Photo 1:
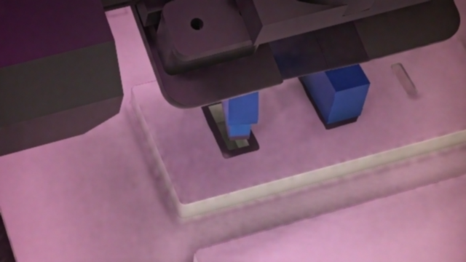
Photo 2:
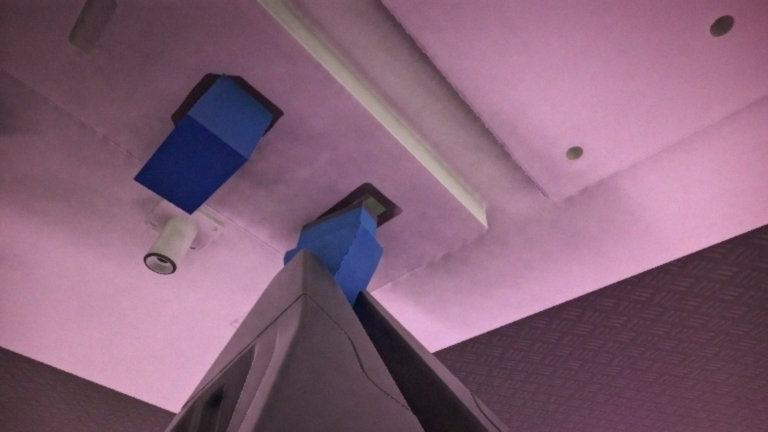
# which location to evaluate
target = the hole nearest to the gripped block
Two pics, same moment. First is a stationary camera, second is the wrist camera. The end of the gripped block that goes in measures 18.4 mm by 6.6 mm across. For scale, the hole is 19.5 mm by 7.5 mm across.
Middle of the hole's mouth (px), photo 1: (228, 124)
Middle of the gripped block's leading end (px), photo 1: (234, 117)
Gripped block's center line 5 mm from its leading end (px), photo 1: (235, 107)
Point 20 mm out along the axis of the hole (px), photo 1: (234, 84)
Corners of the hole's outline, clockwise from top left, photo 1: (207, 104), (228, 99), (250, 145), (228, 150)
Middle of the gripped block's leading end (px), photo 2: (339, 221)
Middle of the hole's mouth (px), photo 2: (350, 220)
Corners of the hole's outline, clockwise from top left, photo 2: (314, 229), (367, 192), (388, 210), (335, 245)
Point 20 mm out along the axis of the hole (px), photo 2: (338, 283)
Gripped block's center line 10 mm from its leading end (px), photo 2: (333, 251)
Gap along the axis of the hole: 1 mm
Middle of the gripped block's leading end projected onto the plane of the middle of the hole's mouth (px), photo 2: (340, 217)
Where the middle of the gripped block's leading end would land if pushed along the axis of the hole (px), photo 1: (233, 120)
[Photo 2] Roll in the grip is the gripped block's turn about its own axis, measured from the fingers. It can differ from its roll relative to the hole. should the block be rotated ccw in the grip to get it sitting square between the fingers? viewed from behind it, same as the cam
yes
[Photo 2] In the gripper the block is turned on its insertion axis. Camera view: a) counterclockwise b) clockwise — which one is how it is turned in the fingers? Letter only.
b
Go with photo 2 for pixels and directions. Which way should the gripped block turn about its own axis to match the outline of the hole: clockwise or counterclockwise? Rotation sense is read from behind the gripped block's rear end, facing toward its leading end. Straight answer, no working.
Counterclockwise
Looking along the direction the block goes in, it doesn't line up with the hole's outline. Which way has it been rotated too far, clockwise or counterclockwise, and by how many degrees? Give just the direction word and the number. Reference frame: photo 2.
clockwise 12
